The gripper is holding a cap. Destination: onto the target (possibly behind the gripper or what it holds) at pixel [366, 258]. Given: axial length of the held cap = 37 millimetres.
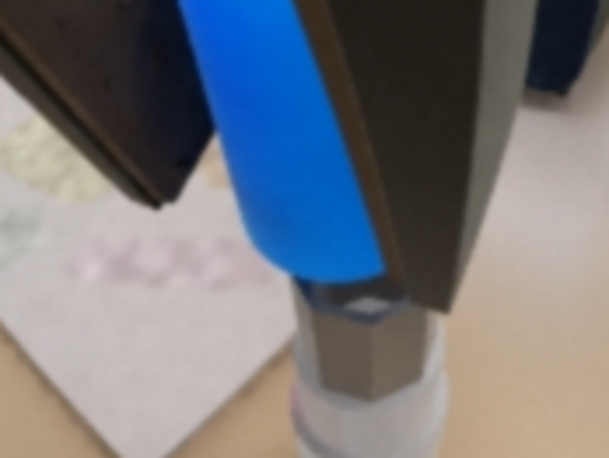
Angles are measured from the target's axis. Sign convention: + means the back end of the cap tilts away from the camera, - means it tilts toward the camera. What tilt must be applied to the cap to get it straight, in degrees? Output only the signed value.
+4
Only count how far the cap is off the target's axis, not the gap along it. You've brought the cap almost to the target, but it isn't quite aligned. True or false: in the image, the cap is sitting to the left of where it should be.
True
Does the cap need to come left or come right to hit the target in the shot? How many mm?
Right, 3 mm
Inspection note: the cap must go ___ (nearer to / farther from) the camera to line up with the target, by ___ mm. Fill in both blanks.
Nearer to, 5 mm
